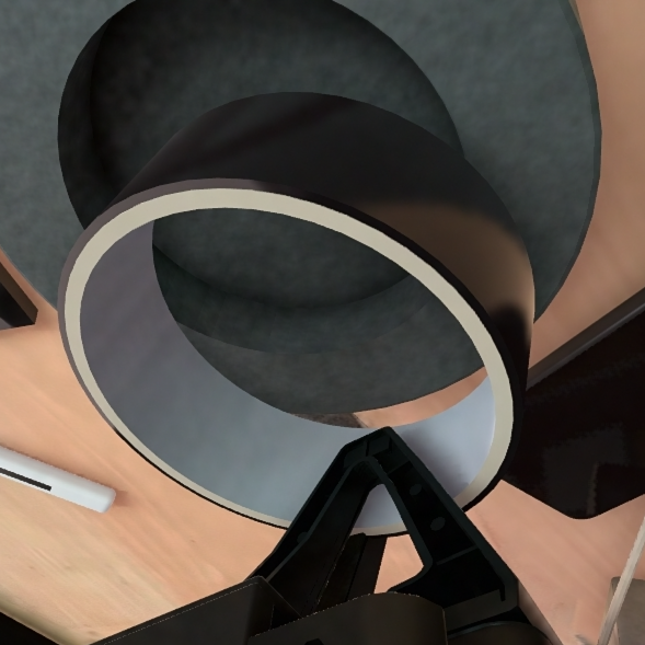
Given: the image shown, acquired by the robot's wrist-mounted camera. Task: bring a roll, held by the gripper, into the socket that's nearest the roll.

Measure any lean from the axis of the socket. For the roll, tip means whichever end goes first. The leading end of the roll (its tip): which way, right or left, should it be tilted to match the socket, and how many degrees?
Left, 8°
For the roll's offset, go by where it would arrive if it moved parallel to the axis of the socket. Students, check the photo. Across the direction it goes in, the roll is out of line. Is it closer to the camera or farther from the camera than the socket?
Farther
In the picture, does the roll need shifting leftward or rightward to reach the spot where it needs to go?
It needs shifting leftward.
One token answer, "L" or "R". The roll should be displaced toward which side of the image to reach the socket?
L
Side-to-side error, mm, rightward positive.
18 mm
